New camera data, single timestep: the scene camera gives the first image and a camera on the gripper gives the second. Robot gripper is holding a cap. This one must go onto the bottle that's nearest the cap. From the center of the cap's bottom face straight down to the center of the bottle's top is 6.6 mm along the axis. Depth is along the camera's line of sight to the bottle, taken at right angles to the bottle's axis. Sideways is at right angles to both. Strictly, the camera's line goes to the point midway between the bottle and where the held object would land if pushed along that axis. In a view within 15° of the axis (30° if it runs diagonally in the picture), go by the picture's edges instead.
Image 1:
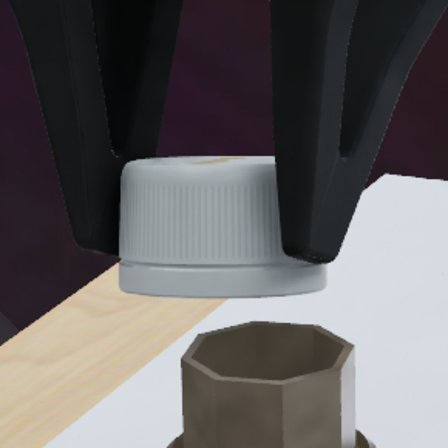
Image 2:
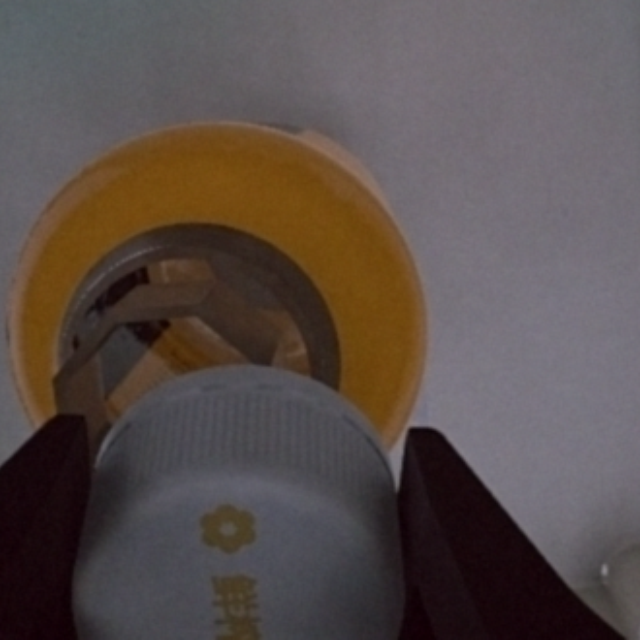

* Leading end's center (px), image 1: (222, 288)
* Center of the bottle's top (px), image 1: (268, 351)
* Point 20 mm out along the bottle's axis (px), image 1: (265, 223)
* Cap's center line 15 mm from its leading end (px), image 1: (222, 188)
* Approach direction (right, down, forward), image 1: [0.04, 0.93, 0.35]
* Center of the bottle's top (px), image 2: (166, 415)
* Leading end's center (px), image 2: (244, 495)
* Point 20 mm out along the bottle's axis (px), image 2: (128, 476)
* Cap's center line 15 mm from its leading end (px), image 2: (239, 588)
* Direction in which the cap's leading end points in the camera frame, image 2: [-0.02, -0.42, 0.91]
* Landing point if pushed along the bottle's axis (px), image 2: (251, 474)
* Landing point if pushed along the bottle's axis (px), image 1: (223, 330)
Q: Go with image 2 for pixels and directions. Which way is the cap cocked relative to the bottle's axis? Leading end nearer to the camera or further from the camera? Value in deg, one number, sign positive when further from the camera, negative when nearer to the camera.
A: -12
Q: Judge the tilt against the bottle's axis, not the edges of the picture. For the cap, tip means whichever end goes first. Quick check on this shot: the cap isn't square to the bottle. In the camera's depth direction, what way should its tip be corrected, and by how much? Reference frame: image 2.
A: Away from the camera, 12°
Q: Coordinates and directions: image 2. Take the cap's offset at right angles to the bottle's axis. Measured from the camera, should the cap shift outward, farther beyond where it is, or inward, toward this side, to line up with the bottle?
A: Inward
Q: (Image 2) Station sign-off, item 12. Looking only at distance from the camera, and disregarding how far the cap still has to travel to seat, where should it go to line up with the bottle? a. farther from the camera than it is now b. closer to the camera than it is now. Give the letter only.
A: b
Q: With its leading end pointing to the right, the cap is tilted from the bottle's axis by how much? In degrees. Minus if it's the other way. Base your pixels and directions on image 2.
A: -10
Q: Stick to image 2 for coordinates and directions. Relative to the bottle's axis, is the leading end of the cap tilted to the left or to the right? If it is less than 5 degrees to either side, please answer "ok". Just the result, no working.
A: Left
